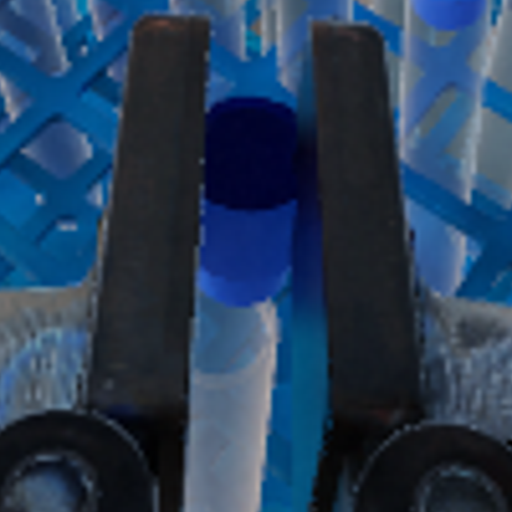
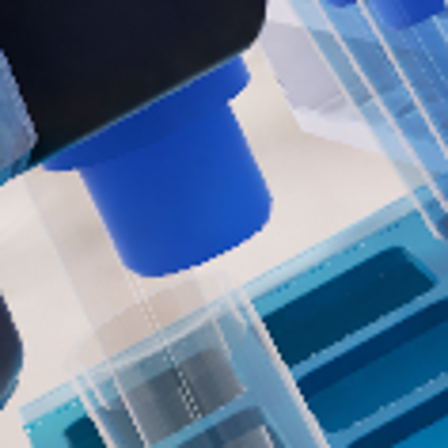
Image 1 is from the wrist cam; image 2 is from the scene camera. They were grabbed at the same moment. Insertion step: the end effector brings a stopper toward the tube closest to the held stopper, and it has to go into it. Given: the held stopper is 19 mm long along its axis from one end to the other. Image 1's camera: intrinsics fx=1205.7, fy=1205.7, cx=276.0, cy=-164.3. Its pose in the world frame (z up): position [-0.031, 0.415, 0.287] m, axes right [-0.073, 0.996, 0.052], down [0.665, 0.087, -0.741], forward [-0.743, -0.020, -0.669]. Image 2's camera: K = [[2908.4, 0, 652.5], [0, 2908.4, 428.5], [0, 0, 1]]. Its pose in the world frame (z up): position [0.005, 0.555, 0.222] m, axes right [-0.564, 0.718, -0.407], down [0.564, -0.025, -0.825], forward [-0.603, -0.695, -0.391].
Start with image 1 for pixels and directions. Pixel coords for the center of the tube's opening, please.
[219, 325]

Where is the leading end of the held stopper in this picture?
[240, 267]

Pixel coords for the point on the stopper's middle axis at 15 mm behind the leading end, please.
[247, 176]

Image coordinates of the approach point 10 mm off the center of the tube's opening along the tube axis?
[221, 275]

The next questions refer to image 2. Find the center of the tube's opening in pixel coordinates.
[150, 322]

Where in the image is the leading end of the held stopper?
[204, 244]

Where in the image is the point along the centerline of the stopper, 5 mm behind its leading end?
[169, 170]

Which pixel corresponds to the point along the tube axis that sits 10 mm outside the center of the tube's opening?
[69, 180]

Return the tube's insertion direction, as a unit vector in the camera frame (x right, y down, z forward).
[0.41, 0.83, 0.39]

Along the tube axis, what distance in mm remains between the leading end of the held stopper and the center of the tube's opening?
2 mm

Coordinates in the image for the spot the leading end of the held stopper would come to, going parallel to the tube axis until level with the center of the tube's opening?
[221, 276]

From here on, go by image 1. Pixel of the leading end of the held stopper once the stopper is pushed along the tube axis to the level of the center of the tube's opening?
[239, 278]

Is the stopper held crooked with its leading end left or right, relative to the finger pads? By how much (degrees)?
Right, 1°

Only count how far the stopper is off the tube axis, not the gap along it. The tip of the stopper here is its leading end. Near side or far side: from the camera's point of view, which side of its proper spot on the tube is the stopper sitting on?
Far side

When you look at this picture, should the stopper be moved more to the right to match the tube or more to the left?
left

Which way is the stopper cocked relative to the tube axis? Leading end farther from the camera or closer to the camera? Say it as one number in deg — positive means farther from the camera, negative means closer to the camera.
-4
